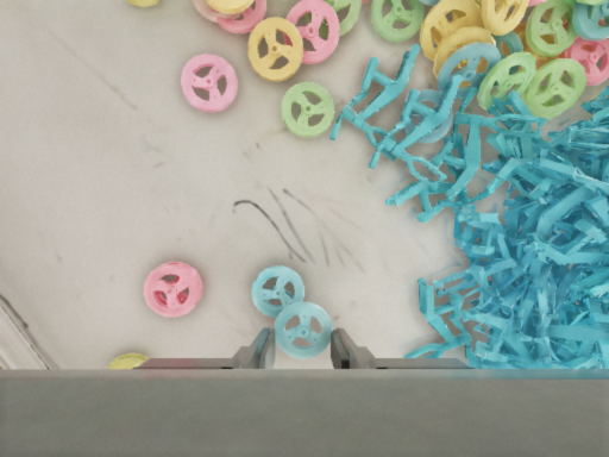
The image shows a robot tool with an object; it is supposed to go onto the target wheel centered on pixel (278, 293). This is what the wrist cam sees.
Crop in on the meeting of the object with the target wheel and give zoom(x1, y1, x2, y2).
zoom(220, 260, 390, 430)
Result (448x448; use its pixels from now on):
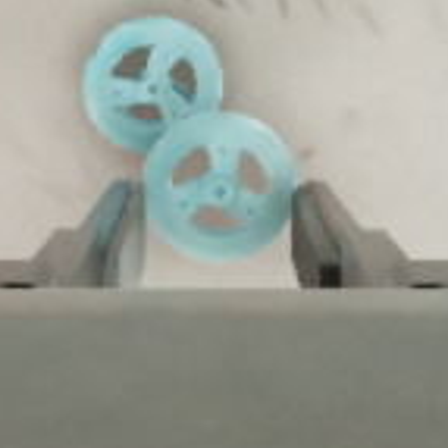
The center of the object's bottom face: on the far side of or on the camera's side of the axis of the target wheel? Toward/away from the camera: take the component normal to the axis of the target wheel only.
far side
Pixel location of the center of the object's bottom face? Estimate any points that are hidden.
(219, 181)
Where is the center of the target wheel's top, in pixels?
(152, 89)
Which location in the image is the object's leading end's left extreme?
(144, 185)
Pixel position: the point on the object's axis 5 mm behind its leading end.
(219, 192)
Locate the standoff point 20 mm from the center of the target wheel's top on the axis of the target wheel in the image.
(150, 122)
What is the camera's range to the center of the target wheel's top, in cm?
16.5 cm
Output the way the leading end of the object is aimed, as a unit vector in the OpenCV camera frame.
[-0.01, -0.09, 1.00]
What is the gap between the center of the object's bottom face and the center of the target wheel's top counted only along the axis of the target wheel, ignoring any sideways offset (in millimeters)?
14.4 mm
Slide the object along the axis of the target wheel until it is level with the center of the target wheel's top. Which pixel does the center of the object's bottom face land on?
(214, 152)
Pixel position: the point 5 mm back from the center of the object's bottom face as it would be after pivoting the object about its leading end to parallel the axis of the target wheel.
(221, 192)
